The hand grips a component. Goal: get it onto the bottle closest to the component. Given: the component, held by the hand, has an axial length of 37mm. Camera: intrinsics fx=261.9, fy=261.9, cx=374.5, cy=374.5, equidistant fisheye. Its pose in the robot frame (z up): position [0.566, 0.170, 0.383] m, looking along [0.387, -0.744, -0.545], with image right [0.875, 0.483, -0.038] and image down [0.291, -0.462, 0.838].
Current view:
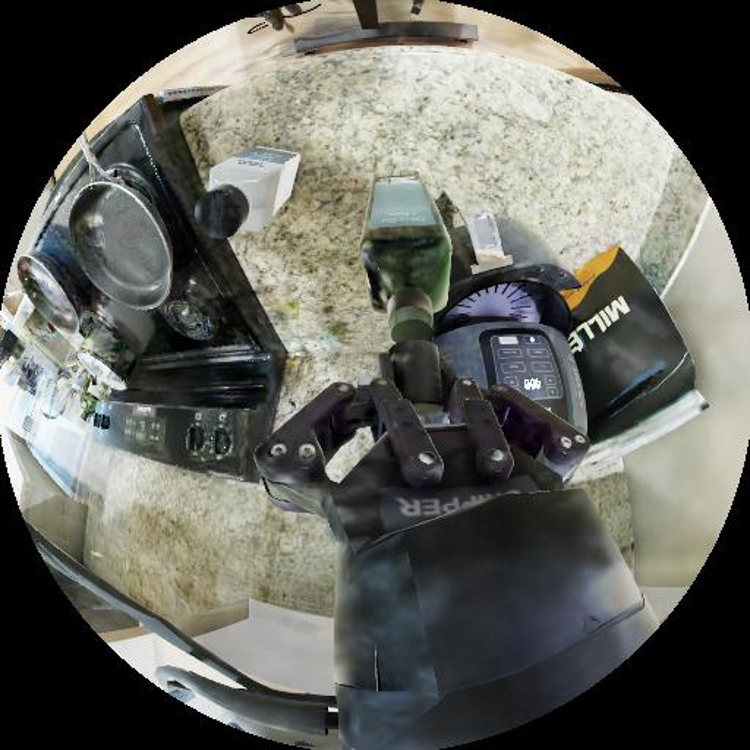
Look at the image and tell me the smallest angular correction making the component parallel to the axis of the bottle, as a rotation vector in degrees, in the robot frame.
[-8, -7, 0]
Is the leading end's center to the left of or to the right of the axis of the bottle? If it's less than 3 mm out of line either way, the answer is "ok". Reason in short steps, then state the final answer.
Leading end at [413, 351], bottle at [411, 334]
Gap along the axis ≈ 13.3 mm
Pushed straight on, it lands at [412, 335]
Its miss has a component of 0.3 px to the right
Scale that way ≈ 1.53 px/mm
Offset = 0.3 / 1.53 = 0.2 mm
So: ok
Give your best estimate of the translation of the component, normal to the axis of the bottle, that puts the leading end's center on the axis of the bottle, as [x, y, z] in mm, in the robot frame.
[-1.2, 1.2, 0.0]
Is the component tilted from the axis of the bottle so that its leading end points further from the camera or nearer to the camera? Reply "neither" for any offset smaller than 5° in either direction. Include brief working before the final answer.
If it were straight, the component would be seen about 52° from end-on
It's seen about 63° from end-on
Its tail end leans 63 - 52 = 11° further from the camera, so its leading end points nearer to the camera
So: Nearer
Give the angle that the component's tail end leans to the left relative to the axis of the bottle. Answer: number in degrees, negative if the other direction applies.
-1
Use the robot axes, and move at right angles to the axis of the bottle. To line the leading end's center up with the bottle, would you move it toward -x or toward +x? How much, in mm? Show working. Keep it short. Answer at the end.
Move to the right ≈ -0.2 mm, along [0.79, 0.61, 0.00]
Move further from the camera ≈ -1.6 mm, along [0.61, -0.79, 0.00]
x: -0.2 × 0.79 + -1.6 × 0.61 = -1.1 mm
So: -x, 1.1 mm
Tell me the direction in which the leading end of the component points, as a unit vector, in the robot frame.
[-0.12, 0.14, -0.98]
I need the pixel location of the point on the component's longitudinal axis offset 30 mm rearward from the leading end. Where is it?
[416, 398]
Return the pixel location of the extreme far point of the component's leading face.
[413, 362]
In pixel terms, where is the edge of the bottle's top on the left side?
[390, 335]
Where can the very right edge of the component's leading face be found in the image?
[437, 350]
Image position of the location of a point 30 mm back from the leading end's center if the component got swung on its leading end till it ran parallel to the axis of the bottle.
[415, 394]
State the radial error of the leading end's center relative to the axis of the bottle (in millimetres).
1.6 mm
